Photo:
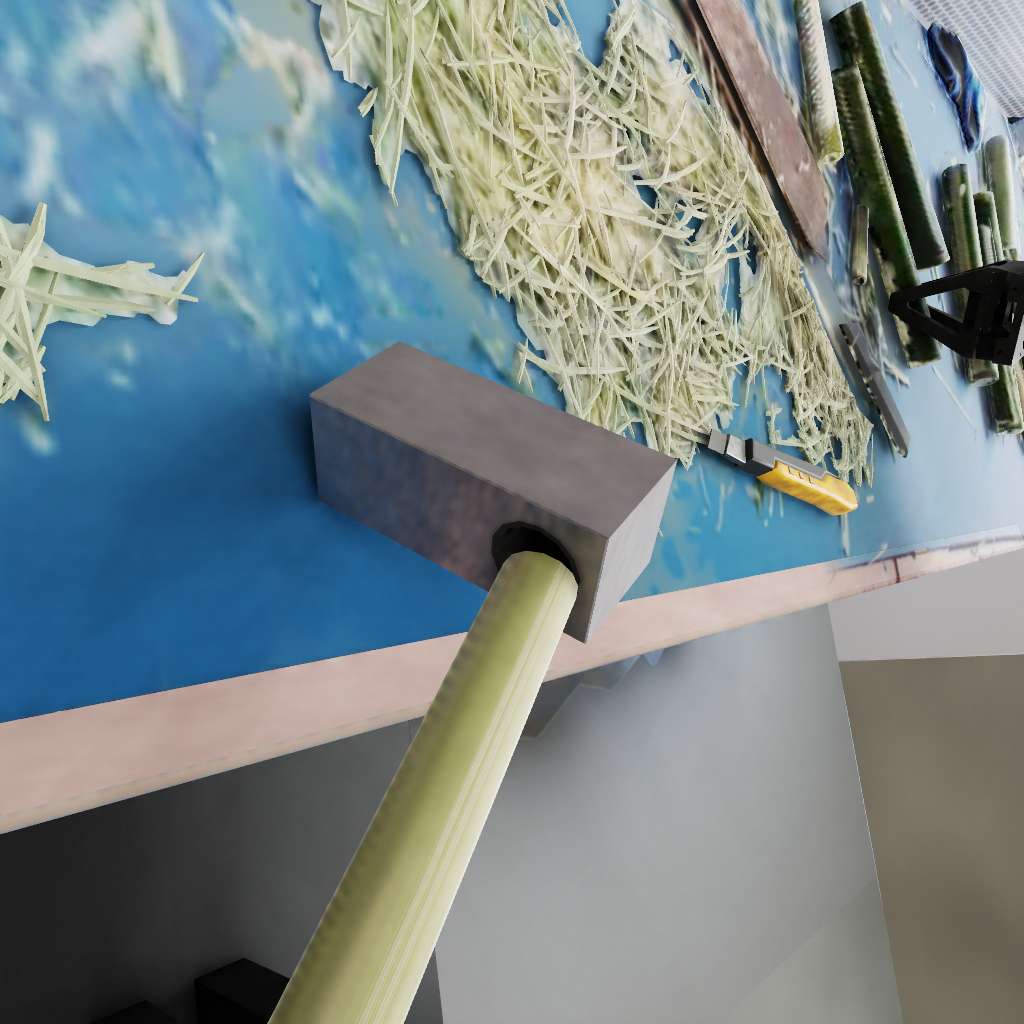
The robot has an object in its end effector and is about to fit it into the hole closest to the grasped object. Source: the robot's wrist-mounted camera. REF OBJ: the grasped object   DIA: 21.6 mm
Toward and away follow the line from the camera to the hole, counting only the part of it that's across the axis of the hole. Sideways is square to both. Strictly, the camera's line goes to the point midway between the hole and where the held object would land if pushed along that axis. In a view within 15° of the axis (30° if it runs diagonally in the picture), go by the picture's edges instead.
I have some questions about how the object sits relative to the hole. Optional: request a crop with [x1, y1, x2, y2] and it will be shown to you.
[270, 440, 710, 880]
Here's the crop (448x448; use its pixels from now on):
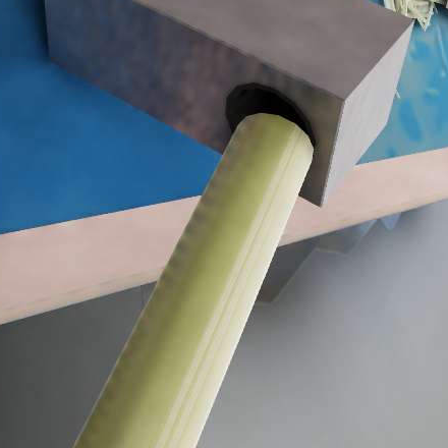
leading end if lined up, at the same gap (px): (262, 134)
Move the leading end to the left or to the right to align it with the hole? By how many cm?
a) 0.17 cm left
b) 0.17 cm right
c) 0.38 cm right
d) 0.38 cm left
d
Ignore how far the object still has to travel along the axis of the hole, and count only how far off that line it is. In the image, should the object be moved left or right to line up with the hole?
Left
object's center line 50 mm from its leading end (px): (202, 299)
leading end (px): (274, 143)
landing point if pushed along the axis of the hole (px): (280, 136)
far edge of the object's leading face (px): (256, 162)
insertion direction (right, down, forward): [0.54, -0.51, 0.66]
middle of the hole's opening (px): (269, 127)
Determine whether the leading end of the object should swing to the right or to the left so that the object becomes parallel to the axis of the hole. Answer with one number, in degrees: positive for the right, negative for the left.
13.5
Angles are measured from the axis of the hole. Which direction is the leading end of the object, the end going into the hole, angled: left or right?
left
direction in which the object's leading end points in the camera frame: [0.34, -0.64, 0.69]
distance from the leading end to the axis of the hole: 0.39 cm
